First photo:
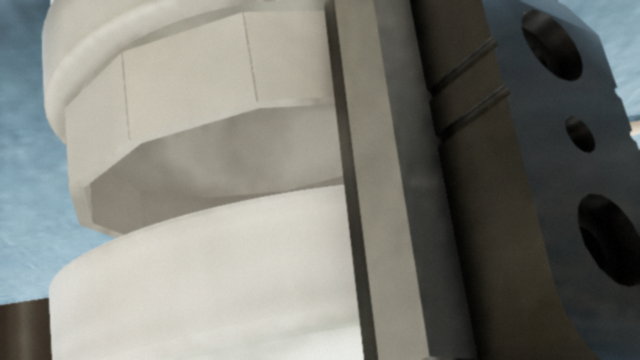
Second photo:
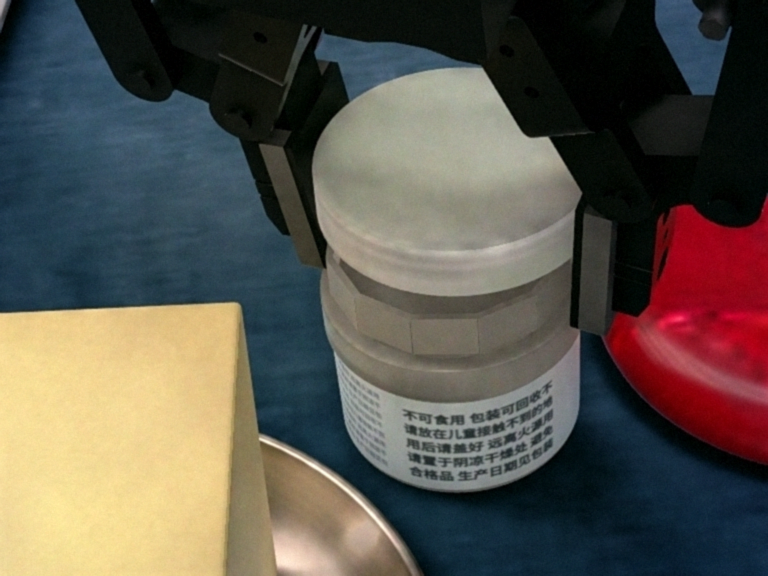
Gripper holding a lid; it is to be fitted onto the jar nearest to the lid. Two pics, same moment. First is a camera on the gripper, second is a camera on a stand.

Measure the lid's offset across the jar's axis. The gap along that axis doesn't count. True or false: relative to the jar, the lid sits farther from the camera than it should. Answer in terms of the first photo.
True
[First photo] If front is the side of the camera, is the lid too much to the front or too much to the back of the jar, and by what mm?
Too much to the back, 2.4 mm.
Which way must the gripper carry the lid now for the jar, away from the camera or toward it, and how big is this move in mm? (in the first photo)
Toward the camera, 2.4 mm.
